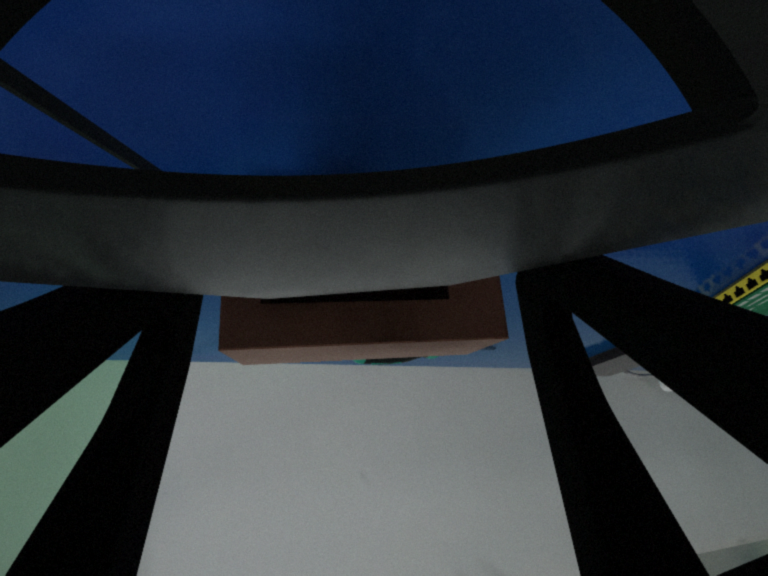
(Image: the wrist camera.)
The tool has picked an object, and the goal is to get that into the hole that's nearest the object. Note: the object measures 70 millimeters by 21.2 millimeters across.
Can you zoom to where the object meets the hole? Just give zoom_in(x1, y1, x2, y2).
zoom_in(120, 0, 570, 450)
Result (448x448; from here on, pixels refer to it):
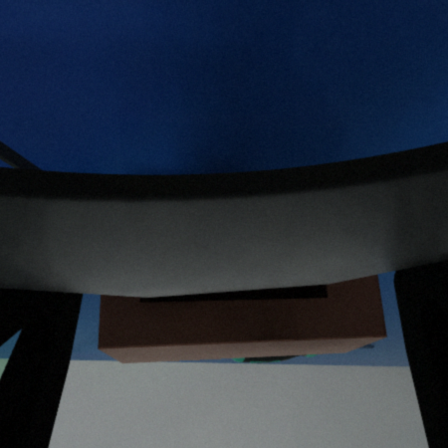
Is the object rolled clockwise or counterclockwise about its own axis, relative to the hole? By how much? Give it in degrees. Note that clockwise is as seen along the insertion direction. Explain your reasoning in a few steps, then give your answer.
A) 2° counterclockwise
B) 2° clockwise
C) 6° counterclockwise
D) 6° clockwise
Across its leading end, its midline runs from (144, 269) to (327, 256)
Matched to the hole, that would run from (144, 265) to (327, 260)
So it's rolled about 2° counterclockwise
So: A
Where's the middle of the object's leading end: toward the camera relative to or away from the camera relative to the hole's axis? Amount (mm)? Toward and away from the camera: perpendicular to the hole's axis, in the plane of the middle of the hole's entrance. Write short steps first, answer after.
Leading end at (237, 263), hole at (235, 268)
Gap along the axis ≈ 11.4 mm
Pushed straight in, it lands at (235, 272)
Its miss has a component of 4.2 px toward the camera
Scale that way ≈ 2.3 px/mm
Offset = 4.2 / 2.3 = 1.8 mm
So: Toward, 1.8 mm
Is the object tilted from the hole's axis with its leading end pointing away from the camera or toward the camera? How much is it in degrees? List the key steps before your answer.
If it were straight, the object would be seen about 21° from end-on
It's seen about 6° from end-on
Its rear end leans 21 - 6 = 15° toward the camera, so its leading end points away from the camera
So: Away, 15°
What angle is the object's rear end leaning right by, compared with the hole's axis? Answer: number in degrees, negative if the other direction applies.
-1
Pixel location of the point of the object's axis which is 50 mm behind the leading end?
(239, 244)
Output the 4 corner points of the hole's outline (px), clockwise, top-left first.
(141, 238), (321, 238), (328, 297), (139, 302)
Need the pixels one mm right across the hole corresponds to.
2.4
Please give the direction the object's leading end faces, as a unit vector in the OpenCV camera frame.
[-0.07, 0.04, 1.00]
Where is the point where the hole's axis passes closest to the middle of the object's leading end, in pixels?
(238, 258)
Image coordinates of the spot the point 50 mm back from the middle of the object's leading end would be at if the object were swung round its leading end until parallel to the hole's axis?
(254, 199)
